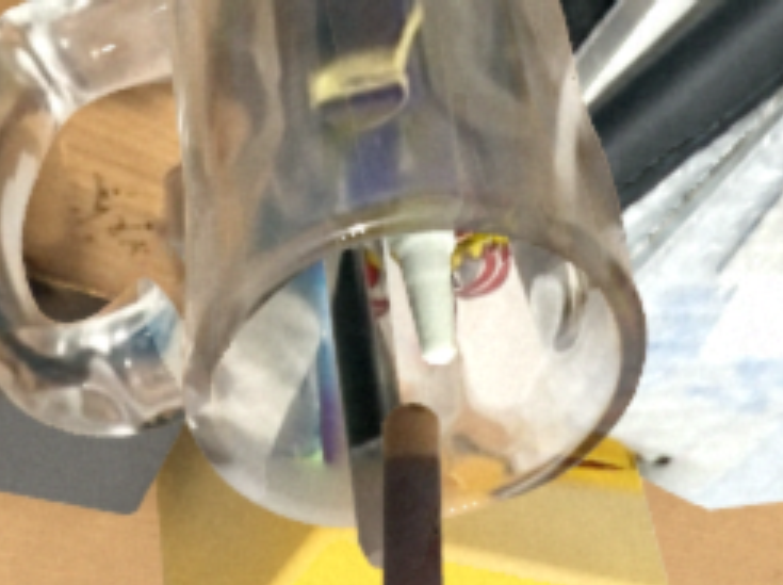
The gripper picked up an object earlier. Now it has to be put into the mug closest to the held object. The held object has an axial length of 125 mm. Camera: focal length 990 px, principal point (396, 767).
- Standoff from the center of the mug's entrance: 13.3 mm
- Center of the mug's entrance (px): (418, 404)
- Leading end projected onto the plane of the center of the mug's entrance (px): (398, 340)
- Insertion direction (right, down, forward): [-0.14, -0.93, 0.33]

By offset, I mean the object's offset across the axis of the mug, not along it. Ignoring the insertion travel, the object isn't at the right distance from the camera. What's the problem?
It's too close to the camera.

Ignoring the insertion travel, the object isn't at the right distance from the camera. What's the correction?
Move it farther from the camera.

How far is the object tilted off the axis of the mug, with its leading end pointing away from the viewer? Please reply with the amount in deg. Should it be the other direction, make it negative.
1
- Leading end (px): (411, 415)

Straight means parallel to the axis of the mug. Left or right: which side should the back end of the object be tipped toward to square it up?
Right

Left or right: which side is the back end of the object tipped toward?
Left
